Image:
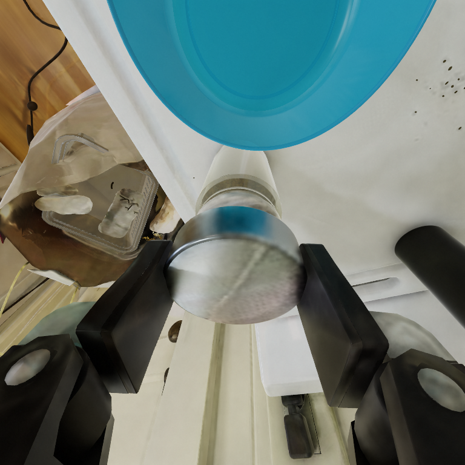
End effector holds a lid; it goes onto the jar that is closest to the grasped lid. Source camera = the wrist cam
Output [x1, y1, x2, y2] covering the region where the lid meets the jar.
[150, 150, 360, 360]
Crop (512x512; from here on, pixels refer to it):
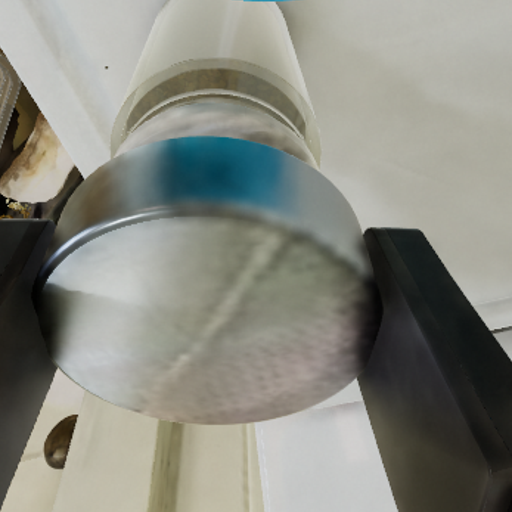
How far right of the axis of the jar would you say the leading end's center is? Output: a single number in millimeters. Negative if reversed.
0
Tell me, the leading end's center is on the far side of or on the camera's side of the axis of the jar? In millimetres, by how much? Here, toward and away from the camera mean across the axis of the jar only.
2 mm to the camera's side
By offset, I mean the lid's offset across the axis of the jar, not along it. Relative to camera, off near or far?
Near
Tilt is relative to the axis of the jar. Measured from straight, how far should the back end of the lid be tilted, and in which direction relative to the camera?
4°, toward the camera
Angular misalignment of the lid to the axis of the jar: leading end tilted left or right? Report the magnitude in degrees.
0 deg
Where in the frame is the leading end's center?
(208, 261)
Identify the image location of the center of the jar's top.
(212, 219)
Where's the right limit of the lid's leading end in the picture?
(359, 269)
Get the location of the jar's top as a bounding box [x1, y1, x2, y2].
[100, 117, 326, 298]
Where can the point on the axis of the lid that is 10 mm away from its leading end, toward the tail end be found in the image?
(205, 315)
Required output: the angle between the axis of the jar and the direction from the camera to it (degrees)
38
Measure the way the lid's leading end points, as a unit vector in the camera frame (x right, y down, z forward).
[0.05, -0.63, 0.77]
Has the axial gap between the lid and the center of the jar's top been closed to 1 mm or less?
no
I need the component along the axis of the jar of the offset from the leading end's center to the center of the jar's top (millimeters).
13
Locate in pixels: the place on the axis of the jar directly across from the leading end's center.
(210, 270)
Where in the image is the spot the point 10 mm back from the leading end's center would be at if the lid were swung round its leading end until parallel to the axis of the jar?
(205, 312)
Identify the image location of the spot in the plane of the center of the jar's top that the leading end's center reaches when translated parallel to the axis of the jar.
(210, 211)
